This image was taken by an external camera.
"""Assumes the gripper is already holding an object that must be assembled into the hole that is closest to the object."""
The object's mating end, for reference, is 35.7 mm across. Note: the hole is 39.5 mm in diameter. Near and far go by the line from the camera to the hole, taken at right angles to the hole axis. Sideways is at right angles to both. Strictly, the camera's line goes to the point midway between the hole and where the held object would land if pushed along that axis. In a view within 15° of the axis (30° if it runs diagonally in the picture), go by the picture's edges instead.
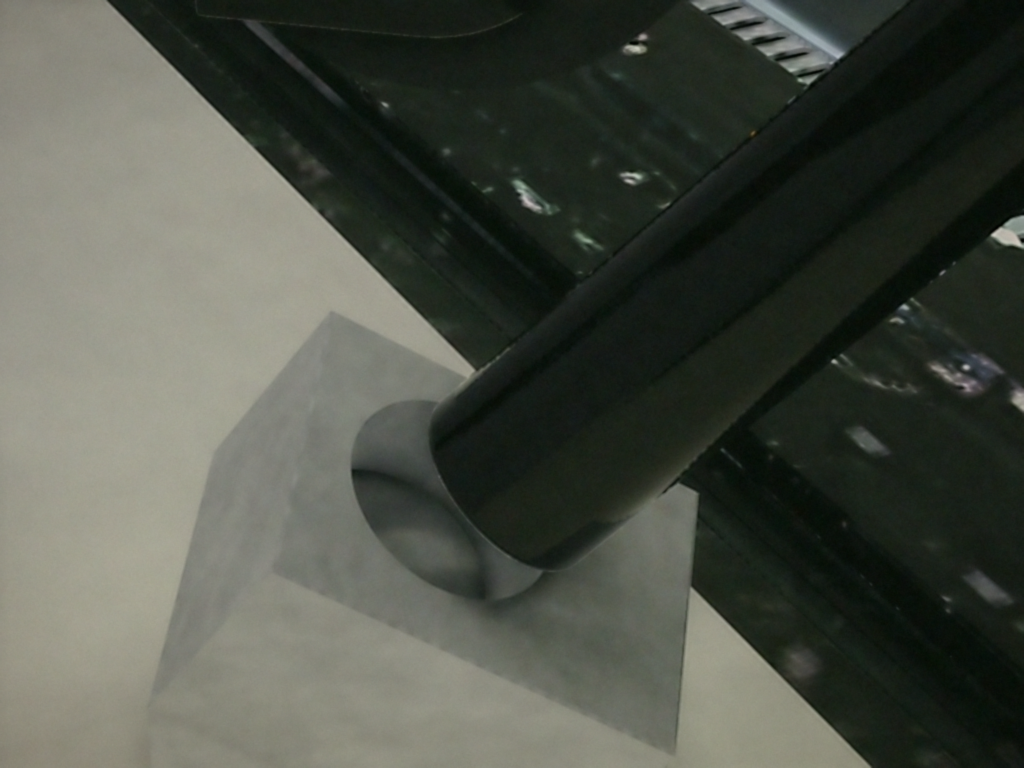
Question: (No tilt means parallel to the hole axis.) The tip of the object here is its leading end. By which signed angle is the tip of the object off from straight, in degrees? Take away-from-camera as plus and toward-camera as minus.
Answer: -15°

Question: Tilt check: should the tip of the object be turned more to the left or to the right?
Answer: right

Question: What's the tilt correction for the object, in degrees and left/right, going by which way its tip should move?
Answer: 5° right

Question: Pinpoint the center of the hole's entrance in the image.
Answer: [453, 497]

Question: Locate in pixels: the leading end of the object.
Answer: [500, 488]

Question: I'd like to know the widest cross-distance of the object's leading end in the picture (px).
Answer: 209

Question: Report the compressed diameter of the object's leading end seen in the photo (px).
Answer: 98

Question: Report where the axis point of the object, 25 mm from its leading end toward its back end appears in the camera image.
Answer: [604, 402]

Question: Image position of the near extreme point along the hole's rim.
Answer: [394, 557]

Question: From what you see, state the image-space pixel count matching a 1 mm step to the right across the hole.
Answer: 5.9

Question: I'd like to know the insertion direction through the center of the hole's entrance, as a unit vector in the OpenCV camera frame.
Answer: [-0.51, 0.55, 0.66]

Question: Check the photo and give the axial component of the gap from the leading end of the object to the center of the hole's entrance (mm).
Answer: 6.5

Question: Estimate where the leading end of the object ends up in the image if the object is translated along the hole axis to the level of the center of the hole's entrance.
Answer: [481, 508]

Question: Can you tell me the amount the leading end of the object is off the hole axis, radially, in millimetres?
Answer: 5.4
